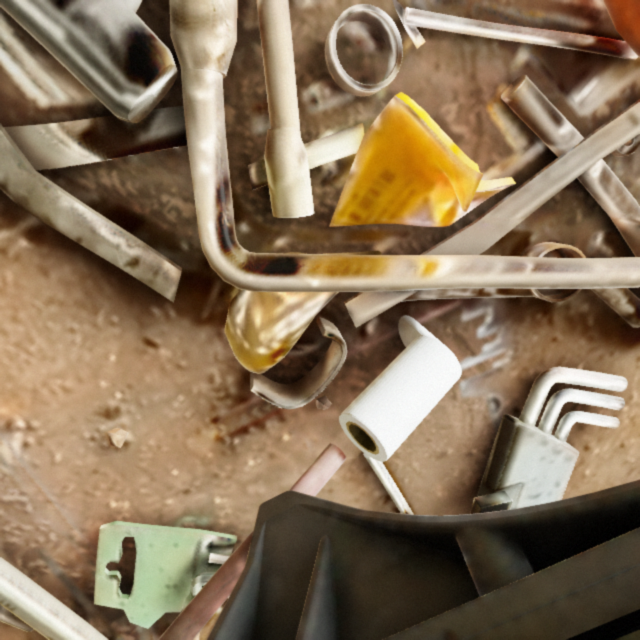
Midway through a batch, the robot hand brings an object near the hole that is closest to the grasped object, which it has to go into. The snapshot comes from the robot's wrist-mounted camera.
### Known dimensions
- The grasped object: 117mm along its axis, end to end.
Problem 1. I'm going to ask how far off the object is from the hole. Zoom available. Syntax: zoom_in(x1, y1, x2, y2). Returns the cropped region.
zoom_in(290, 400, 390, 500)
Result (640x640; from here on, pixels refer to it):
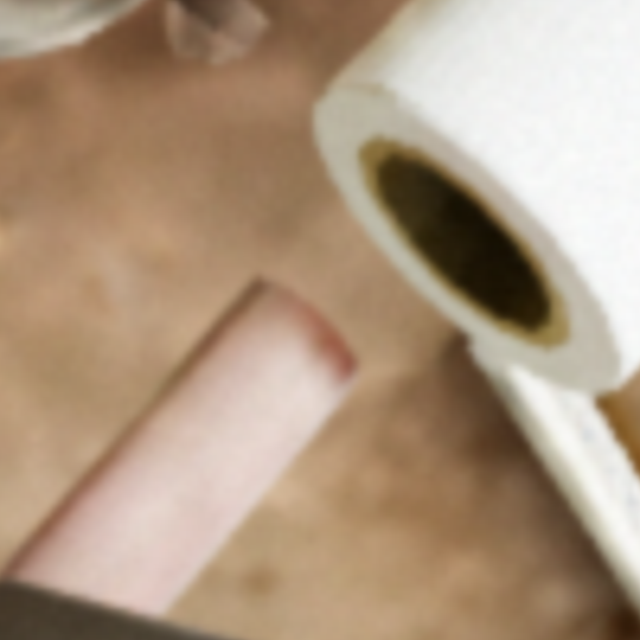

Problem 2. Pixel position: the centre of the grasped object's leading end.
[303, 329]

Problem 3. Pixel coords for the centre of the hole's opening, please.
[462, 243]

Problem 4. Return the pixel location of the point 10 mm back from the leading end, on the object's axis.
[186, 466]

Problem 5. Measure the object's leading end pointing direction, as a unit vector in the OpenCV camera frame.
[0.64, -0.60, 0.48]

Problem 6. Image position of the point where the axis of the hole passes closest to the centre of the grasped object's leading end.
[343, 371]

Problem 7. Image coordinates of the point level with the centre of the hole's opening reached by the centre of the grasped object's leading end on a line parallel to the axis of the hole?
[423, 203]

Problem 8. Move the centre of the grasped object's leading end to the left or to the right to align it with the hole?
Right

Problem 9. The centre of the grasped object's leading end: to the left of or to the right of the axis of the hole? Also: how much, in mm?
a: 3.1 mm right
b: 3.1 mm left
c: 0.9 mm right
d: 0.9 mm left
b

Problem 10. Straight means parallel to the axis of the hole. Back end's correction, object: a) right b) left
b

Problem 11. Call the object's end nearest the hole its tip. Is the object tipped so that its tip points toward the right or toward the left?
Its tip points toward the left.
